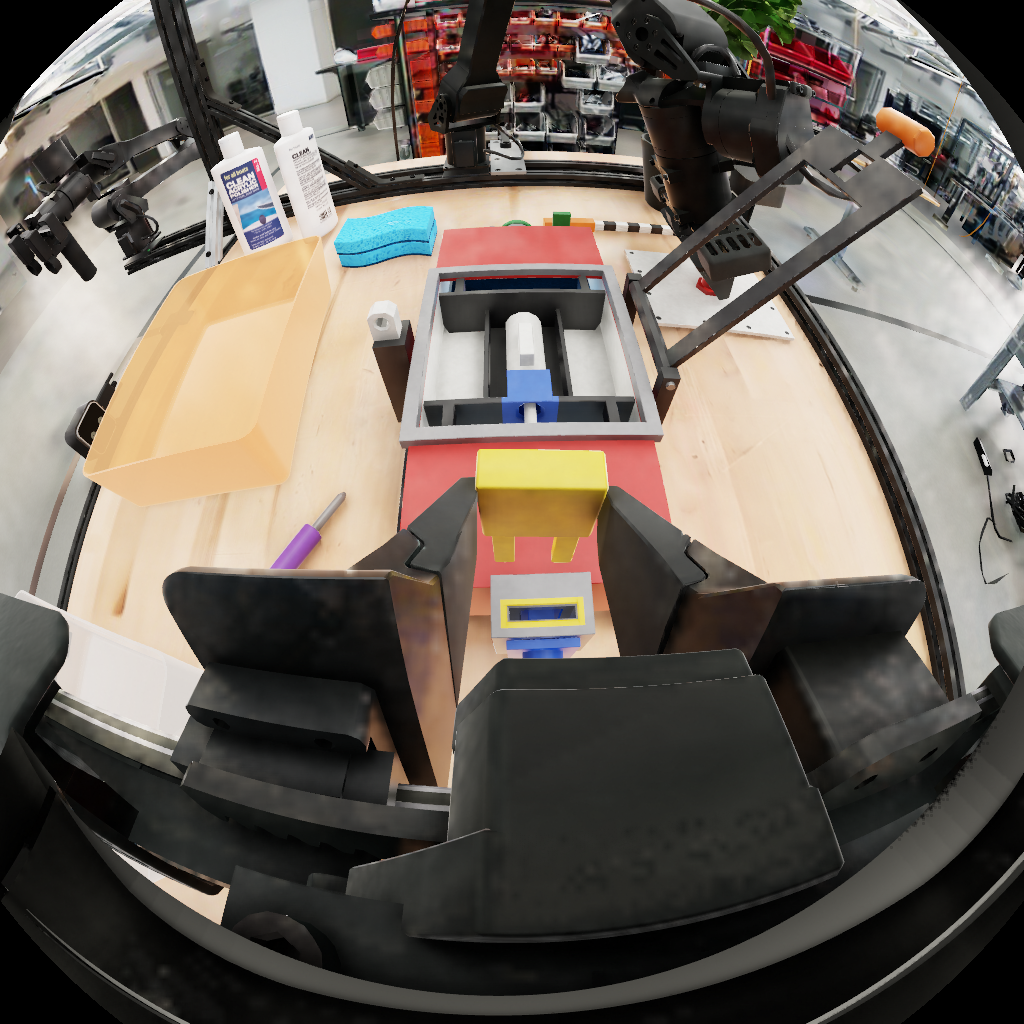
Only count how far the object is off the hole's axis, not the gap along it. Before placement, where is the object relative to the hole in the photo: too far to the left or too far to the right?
It's too far to the left.

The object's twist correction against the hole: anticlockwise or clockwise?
The twist correction is anticlockwise.

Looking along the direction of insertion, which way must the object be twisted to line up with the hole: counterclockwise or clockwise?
counterclockwise

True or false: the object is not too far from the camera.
False

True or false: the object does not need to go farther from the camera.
True

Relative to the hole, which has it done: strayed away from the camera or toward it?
away
